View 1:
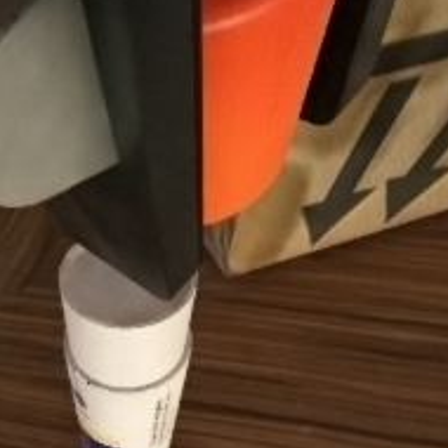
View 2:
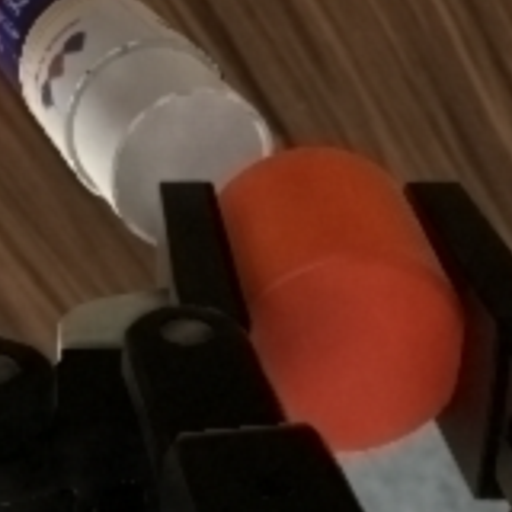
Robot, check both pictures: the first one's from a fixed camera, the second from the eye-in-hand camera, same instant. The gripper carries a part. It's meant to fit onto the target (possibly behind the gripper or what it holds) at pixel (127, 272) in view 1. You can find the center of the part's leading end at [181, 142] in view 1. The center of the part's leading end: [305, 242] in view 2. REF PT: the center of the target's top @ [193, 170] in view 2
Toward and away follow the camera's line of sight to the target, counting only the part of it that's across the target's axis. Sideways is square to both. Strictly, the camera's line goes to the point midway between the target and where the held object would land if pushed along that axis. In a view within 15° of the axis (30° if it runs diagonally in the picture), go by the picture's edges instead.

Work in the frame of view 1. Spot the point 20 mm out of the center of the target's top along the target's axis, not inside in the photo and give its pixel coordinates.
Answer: [127, 166]

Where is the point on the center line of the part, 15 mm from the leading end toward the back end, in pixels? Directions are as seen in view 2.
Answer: [330, 307]

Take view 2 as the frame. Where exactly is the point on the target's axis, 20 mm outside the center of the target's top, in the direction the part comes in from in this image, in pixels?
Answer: [248, 228]

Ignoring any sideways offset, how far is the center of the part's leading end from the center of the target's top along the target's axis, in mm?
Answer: 20.4 mm

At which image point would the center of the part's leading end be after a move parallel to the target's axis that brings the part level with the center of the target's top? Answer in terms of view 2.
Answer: [244, 182]

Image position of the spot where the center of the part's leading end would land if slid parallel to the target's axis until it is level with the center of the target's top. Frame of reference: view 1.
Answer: [168, 255]

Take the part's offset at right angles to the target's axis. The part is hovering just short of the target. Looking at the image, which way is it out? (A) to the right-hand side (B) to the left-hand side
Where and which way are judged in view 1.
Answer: A

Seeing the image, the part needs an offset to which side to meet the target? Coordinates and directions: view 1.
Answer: The left

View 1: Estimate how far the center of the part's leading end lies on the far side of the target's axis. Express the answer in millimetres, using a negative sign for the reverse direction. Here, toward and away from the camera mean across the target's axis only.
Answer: 4.2

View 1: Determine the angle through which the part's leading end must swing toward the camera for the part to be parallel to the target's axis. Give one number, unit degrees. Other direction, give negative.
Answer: 13

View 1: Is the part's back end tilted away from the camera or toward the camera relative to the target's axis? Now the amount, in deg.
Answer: 13 degrees toward

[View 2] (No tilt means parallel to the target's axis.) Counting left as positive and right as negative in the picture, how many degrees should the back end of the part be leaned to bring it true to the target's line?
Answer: -13°

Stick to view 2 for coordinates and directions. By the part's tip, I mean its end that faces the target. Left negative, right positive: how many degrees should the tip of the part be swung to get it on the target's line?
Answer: -13°
